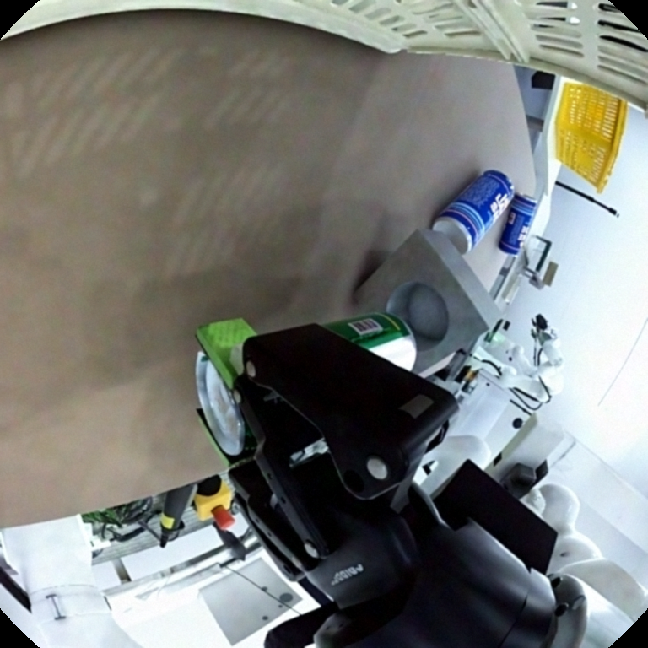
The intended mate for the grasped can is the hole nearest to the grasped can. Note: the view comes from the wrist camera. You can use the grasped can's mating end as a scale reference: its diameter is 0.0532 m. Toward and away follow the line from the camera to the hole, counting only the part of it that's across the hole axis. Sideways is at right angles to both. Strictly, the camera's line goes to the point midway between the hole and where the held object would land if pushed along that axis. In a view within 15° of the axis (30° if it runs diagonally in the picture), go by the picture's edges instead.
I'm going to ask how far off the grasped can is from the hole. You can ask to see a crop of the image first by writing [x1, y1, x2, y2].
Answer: [80, 200, 460, 580]
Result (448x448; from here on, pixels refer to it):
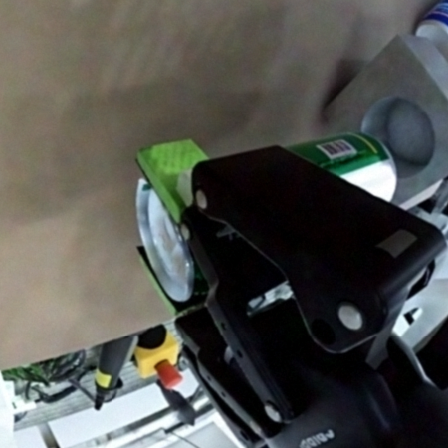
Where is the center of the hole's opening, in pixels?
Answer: [396, 137]
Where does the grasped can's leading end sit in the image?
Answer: [364, 172]
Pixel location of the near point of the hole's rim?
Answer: [430, 121]
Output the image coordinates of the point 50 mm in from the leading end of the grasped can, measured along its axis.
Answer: [307, 192]
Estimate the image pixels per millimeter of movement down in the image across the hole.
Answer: 1.5
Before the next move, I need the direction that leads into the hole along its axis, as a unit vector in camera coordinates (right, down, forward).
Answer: [0.71, -0.20, 0.68]
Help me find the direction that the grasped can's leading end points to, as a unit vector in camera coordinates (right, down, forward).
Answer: [0.75, -0.16, 0.64]
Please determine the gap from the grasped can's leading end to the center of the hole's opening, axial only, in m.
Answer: 0.032 m
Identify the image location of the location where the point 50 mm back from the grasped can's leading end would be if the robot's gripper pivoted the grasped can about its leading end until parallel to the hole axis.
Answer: [312, 196]
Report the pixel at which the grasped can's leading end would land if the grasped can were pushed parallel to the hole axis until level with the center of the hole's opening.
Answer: [389, 160]
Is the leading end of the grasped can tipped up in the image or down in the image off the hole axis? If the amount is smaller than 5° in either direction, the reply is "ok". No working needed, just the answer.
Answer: ok
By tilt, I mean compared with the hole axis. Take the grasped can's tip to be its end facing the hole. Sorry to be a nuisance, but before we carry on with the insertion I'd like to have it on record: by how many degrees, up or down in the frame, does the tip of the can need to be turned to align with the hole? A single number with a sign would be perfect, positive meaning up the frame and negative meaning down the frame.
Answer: +4°
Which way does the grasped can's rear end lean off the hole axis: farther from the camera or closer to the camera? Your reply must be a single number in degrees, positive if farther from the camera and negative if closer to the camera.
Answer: 2
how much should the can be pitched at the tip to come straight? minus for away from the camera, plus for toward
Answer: -2°
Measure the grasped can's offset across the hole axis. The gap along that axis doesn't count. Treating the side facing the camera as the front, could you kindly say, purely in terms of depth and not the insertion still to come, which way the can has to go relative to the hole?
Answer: Toward the front
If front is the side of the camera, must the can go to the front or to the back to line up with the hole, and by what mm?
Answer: To the front, 12 mm.
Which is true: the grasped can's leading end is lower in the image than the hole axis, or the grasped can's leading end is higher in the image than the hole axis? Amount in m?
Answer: Lower, 0.012 m
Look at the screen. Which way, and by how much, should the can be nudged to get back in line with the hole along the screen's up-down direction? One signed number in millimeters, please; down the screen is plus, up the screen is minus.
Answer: -12 mm
